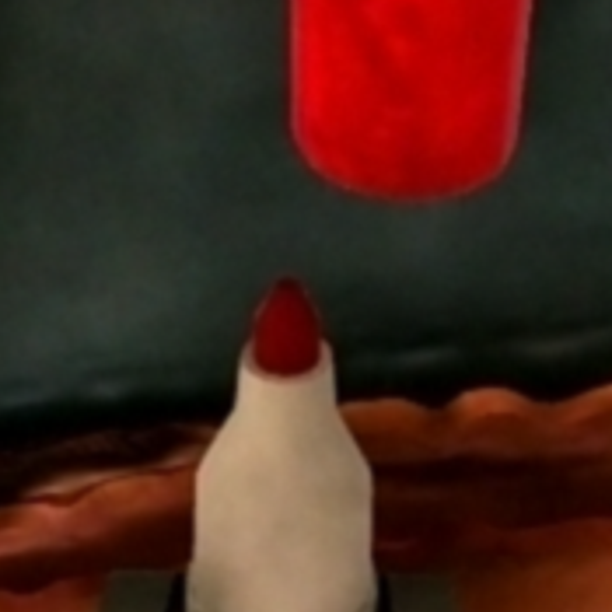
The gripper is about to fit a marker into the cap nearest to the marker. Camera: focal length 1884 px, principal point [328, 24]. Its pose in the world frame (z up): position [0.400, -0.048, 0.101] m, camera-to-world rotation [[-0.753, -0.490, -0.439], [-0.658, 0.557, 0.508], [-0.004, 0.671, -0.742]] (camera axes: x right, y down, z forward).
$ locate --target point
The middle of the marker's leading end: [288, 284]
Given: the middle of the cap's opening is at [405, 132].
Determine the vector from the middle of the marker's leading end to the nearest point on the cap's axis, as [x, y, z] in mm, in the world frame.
[-6.1, -4.5, -2.7]

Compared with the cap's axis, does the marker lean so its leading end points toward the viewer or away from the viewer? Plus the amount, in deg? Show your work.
Leading end at [288, 284]
20 mm back along its center line: [283, 513]
If it were straight, that would be at [285, 490]
The difference has a component of 24.3 px toward the viewer
At about 10.28 px/mm, that's 24.3 / 10.28 = 2.4 mm
Its rear end leans asin(2.4 / 20) = 7° that way, so its leading end points away from the viewer
Answer: away, 7 degrees

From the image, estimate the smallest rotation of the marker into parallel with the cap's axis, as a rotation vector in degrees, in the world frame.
[-5, -4, 0]

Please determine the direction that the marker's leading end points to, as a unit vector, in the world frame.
[0.61, -0.74, -0.28]

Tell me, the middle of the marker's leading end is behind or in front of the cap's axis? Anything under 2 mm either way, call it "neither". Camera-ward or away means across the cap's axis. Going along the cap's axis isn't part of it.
in front

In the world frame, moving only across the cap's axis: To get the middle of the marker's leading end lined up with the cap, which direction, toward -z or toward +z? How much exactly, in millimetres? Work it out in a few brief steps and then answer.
Move to the right ≈ 7.5 mm, along [-0.76, -0.65, 0.03]
Move away from the viewer ≈ 2.9 mm, along [-0.12, 0.11, -0.99]
z: 7.5 × 0.03 + 2.9 × -0.99 = -2.6 mm
Answer: -z, 2.6 mm

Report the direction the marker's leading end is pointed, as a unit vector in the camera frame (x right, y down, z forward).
[0.03, -0.90, -0.44]

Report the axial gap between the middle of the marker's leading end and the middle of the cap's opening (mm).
11.0 mm

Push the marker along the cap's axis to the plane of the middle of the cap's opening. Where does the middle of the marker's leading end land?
[290, 155]
